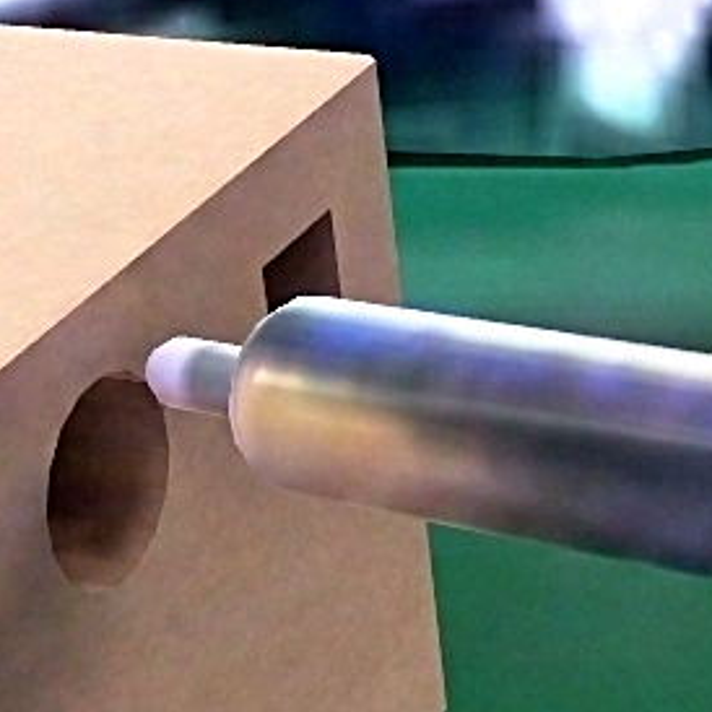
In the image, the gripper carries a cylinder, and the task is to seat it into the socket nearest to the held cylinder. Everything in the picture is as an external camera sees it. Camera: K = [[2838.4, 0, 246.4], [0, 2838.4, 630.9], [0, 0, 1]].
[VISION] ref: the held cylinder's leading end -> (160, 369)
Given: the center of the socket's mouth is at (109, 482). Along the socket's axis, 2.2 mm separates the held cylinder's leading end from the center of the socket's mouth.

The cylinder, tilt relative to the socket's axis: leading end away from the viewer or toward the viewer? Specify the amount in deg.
away, 10 degrees
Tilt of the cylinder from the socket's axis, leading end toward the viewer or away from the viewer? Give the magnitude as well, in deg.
away, 10 degrees
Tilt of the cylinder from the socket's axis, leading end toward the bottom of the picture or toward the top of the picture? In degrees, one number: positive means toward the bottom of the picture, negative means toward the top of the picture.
-1
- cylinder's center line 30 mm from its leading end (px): (606, 447)
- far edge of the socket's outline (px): (167, 489)
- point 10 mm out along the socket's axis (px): (261, 508)
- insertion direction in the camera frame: [-0.86, -0.17, 0.48]
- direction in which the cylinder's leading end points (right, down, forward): [-0.76, -0.19, 0.62]
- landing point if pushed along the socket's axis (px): (128, 364)
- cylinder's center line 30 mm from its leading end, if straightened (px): (654, 441)
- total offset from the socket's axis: 6.8 mm
